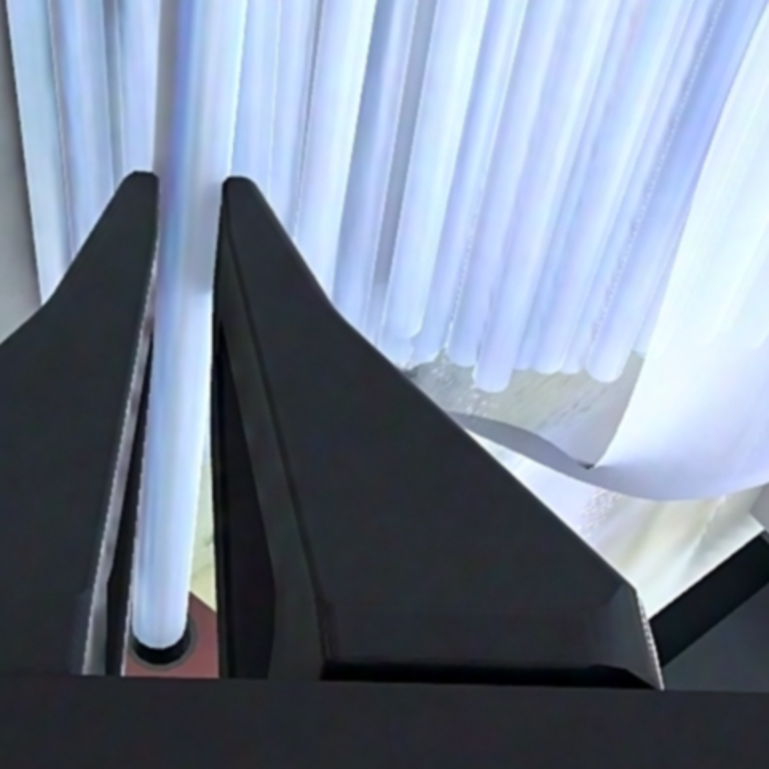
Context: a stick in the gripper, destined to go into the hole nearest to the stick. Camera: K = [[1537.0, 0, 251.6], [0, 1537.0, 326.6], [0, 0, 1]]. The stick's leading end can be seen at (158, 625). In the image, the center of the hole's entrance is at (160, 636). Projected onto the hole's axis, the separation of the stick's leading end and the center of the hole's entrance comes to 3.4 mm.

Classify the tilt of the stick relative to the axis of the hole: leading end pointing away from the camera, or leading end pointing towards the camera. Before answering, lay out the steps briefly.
If it were straight, the stick would be seen about 24° from end-on
It's seen about 29° from end-on
Its tail end leans 29 - 24 = 5° away from the camera, so its leading end points towards the camera
Final answer: towards

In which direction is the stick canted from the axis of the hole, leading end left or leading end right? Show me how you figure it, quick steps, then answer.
Leading end at (158, 625)
50 mm back along its center line: (172, 421)
If it were straight, that would be at (140, 453)
The difference has a component of 35.1 px right
At about 8.43 px/mm, that's 35.1 / 8.43 = 4.2 mm
Its tail end leans asin(4.2 / 50) = 5° that way, so its leading end points left
Final answer: left

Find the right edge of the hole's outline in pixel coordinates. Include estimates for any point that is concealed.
(191, 632)

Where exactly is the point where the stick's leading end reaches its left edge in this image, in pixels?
(131, 627)

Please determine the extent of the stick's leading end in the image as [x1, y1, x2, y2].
[132, 602, 184, 649]

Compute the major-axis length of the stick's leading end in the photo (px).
53 px

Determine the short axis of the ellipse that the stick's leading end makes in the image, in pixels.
47 px

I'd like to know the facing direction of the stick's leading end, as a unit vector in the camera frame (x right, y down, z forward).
[-0.08, 0.64, 0.77]

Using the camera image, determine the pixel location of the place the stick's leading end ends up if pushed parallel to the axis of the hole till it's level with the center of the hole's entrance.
(159, 635)

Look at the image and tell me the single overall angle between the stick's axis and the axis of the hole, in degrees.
7°
